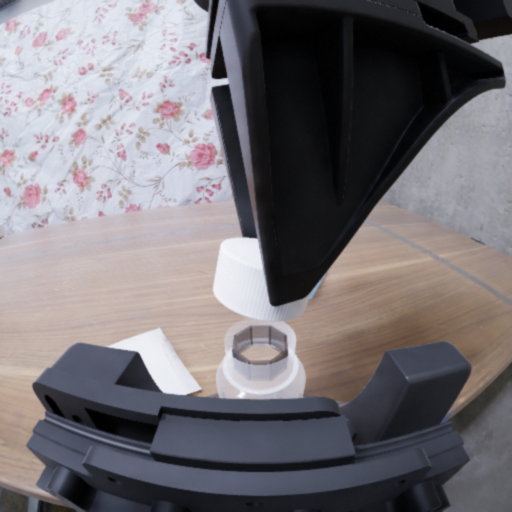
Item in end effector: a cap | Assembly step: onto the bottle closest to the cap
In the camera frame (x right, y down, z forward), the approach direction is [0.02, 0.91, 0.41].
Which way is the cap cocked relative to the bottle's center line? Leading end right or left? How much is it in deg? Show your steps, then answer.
Leading end at (260, 295)
10 mm back along its center line: (265, 272)
If it were straight, that would be at (259, 272)
The difference has a component of 6.0 px right
At about 2.66 px/mm, that's 6.0 / 2.66 = 2.3 mm
Its back end leans asin(2.3 / 10) = 13° that way, so its leading end points left
=> 13° left

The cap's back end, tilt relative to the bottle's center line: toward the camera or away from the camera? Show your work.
If it were straight, the cap would be seen about 57° from end-on
It's seen about 64° from end-on
Its back end leans 64 - 57 = 7° away from the camera, so its leading end points toward the camera
=> away

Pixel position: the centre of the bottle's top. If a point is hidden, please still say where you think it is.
(260, 342)

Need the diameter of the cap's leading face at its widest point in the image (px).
94

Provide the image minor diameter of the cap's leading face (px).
42

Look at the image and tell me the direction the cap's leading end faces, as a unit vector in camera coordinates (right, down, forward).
[-0.21, 0.93, 0.30]

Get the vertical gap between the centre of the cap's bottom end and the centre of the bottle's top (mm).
25.4

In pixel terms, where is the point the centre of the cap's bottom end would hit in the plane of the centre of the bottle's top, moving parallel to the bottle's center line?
(260, 342)
